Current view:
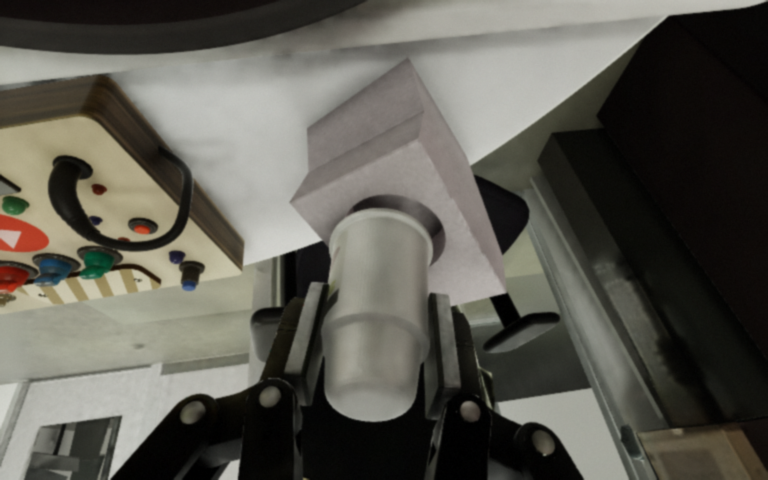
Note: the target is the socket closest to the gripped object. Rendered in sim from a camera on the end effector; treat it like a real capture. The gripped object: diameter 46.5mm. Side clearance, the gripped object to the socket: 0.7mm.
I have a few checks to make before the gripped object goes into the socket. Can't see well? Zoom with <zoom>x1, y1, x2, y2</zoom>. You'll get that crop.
<zoom>140, 90, 530, 480</zoom>
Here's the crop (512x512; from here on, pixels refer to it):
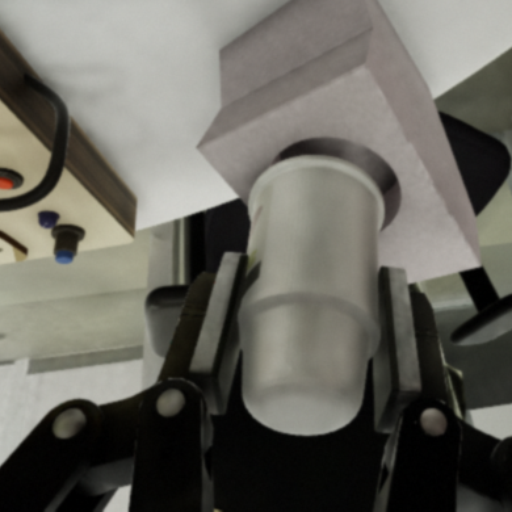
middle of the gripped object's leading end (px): (316, 209)
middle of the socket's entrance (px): (332, 194)
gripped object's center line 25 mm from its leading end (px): (312, 263)
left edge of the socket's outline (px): (265, 178)
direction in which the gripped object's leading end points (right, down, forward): [0.04, -0.64, 0.77]
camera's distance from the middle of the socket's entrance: 16.4 cm
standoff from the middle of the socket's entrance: 6.2 mm
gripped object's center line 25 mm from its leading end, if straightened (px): (302, 264)
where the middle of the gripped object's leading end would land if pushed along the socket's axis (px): (319, 197)

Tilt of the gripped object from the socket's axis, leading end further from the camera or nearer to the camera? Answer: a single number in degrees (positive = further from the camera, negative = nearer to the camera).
2

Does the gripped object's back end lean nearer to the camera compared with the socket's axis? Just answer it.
yes

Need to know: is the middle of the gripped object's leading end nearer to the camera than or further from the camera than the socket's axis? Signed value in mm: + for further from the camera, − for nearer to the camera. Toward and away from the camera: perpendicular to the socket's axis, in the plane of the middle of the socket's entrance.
2.9

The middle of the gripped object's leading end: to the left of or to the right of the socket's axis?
left

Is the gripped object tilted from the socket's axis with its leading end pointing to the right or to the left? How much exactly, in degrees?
7 degrees left

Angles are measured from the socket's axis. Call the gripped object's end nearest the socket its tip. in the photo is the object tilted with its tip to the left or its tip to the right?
left
